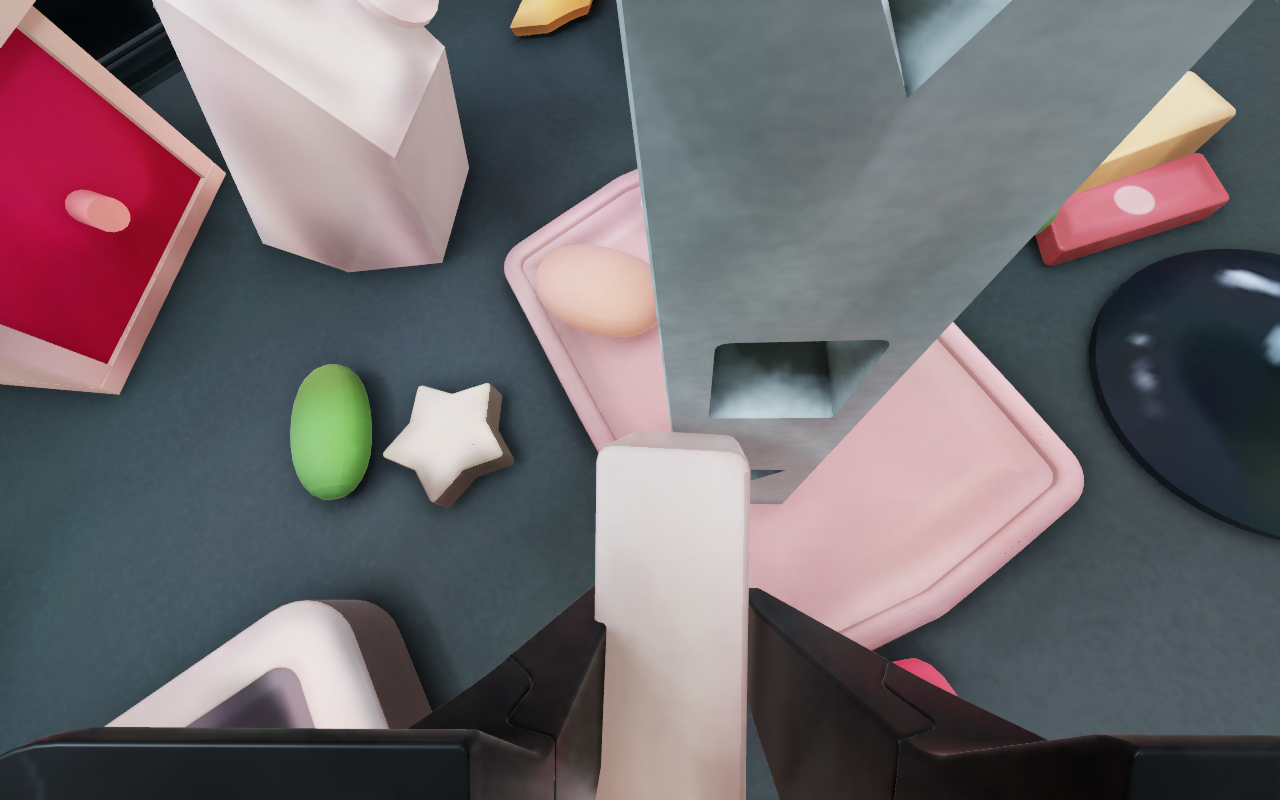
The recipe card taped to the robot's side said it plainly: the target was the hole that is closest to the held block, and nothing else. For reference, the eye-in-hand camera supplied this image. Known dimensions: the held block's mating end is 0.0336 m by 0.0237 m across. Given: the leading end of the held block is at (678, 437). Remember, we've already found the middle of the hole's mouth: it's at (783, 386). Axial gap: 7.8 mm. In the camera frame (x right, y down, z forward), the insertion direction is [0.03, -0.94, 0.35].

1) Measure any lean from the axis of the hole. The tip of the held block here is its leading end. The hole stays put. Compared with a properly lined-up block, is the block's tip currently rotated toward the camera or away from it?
The tip is rotated 22° toward the camera.
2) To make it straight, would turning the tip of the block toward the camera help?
No
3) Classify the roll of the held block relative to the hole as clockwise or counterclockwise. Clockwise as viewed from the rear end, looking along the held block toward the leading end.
counterclockwise
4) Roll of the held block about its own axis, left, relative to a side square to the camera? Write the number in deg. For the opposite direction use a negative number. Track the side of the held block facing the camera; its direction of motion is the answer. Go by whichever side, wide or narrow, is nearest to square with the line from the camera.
4
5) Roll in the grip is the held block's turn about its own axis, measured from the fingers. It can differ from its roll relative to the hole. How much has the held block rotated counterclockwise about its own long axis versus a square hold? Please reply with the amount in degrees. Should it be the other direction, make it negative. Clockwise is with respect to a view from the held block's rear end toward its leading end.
10
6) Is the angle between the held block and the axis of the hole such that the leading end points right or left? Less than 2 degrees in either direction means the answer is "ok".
right
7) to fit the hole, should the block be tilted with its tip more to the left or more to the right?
left
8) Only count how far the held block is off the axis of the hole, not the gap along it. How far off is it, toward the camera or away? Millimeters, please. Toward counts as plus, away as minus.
-3 mm
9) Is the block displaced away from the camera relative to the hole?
Yes
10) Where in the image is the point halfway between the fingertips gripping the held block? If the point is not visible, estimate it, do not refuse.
(663, 614)
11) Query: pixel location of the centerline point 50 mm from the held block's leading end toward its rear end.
(671, 712)
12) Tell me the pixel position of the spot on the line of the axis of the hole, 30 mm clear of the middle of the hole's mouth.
(795, 568)
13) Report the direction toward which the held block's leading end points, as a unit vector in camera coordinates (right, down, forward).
[0.02, -1.00, -0.02]
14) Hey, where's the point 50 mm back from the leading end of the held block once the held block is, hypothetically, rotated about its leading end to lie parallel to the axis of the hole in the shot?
(674, 766)
